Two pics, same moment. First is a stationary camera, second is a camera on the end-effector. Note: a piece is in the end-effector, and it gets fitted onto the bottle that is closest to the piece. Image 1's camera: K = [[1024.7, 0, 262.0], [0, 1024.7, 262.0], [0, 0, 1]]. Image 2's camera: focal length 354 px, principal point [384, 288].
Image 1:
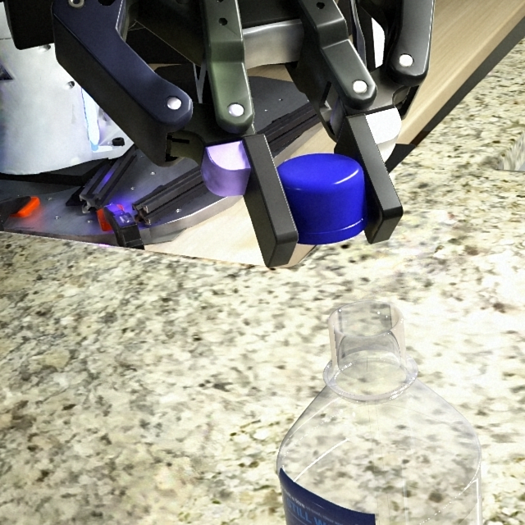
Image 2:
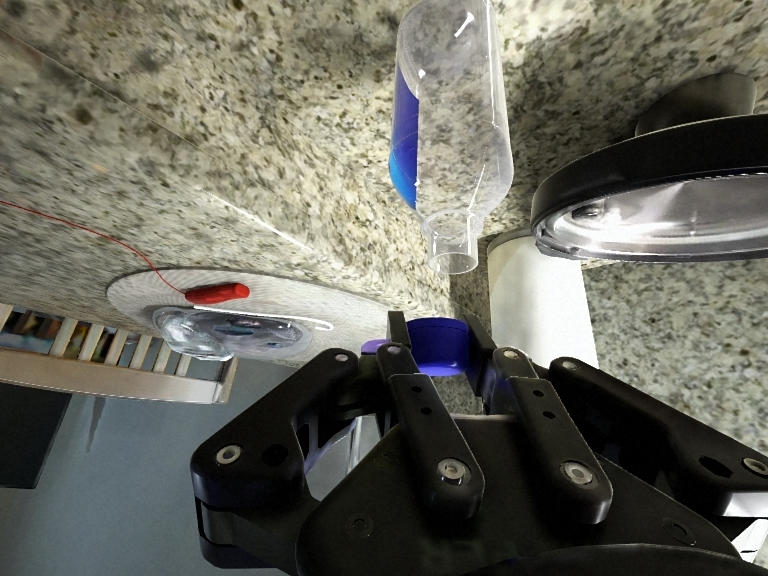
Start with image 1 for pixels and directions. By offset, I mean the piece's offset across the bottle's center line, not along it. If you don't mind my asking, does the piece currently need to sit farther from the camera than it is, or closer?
closer
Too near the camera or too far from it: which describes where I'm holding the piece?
Too far from it.
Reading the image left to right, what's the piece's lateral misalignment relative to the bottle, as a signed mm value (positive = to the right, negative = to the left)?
-11.3 mm
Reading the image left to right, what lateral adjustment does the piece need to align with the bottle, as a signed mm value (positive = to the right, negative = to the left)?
+11.3 mm
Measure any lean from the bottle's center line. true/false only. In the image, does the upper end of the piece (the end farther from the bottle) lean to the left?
false
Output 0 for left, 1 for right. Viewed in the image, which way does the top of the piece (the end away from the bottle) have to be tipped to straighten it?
0
